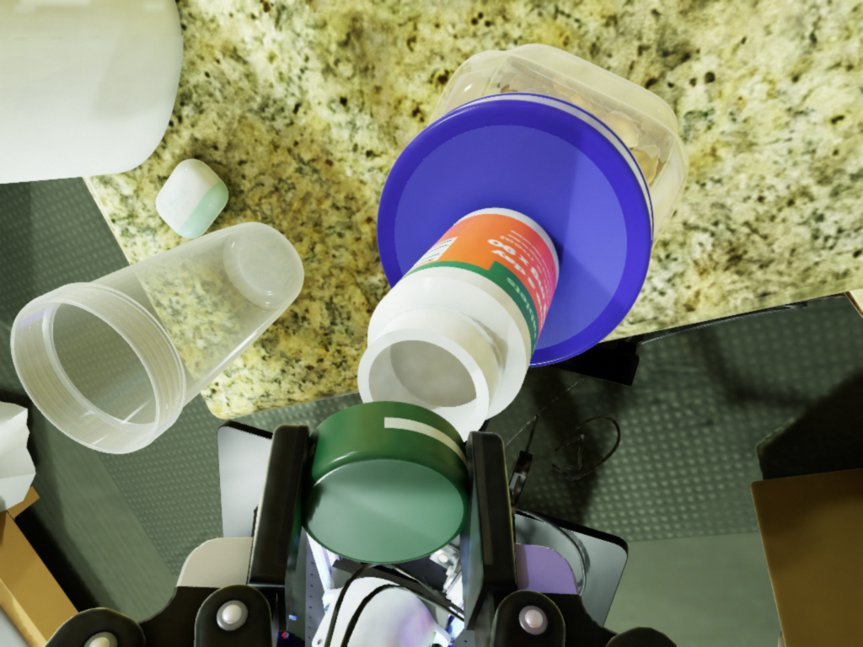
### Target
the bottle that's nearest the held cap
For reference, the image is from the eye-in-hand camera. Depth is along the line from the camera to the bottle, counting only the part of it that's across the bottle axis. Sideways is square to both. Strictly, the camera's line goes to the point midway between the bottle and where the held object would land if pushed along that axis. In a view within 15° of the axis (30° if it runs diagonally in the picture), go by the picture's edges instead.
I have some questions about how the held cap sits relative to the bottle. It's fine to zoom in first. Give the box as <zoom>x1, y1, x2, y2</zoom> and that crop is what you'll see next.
<zoom>270, 260, 610, 600</zoom>
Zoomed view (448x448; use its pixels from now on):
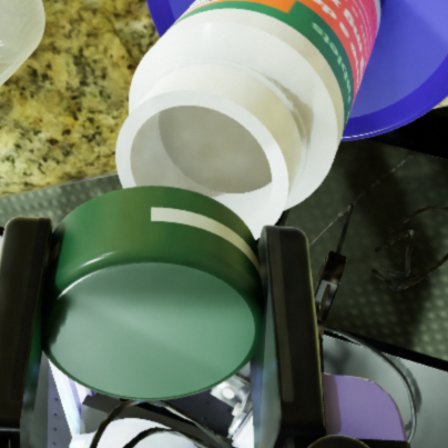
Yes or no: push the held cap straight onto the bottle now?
No. Swing the held cap's tail end 22° to the left, pivoting on its leading end. Shift the held cap 2 mm to the left and 2 mm nearer to the camera. Then push it straight on.
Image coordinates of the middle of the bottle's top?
(199, 172)
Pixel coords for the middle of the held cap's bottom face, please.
(152, 265)
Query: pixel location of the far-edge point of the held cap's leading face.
(113, 330)
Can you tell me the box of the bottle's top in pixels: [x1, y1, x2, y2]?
[115, 90, 289, 249]
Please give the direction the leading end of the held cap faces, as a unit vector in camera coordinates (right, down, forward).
[-0.05, -0.57, 0.82]
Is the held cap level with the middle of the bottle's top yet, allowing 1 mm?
no
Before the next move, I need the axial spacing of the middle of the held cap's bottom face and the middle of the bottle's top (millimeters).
28 mm
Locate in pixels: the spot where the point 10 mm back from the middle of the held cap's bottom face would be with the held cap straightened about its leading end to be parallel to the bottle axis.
(131, 301)
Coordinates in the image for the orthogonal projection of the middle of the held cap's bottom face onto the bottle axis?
(150, 252)
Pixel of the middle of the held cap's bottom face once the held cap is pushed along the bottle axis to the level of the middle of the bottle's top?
(201, 184)
